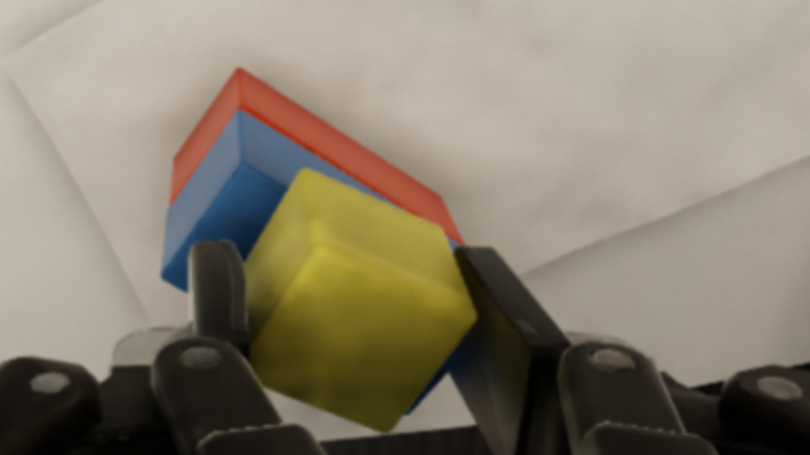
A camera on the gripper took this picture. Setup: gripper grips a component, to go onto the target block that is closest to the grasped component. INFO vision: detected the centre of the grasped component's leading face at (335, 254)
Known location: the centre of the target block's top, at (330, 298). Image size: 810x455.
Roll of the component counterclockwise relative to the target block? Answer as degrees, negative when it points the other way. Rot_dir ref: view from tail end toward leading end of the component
7
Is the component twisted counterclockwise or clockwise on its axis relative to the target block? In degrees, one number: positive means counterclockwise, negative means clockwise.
7
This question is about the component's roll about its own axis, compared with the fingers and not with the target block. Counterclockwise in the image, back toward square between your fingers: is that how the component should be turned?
Yes
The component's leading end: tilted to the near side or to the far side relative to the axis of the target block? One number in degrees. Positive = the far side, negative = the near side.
-4
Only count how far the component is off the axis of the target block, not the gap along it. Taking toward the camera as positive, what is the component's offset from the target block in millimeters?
10.3 mm
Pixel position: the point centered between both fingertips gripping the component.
(338, 289)
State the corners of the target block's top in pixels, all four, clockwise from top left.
(241, 160), (502, 317), (408, 419), (156, 279)
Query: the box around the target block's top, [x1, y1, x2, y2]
[156, 160, 502, 419]
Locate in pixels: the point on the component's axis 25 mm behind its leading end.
(353, 338)
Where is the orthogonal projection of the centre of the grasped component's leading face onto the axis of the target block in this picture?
(331, 305)
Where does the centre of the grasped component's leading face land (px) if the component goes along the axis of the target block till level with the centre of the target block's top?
(334, 248)
